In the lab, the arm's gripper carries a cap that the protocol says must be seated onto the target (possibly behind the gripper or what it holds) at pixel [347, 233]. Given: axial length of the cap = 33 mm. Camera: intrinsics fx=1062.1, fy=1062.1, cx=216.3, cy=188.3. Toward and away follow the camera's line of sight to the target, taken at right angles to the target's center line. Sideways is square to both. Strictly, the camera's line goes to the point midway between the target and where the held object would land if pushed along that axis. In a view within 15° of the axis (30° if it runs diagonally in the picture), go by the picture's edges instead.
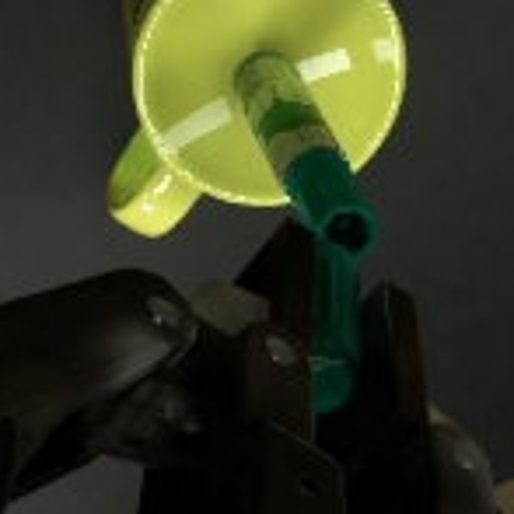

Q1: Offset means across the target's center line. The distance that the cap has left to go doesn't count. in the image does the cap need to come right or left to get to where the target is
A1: right
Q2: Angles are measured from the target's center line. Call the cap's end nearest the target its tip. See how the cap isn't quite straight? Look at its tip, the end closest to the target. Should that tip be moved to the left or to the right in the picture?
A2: Left
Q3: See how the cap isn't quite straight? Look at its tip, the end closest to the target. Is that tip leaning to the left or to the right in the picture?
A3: Right
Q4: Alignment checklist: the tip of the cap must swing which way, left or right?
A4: left
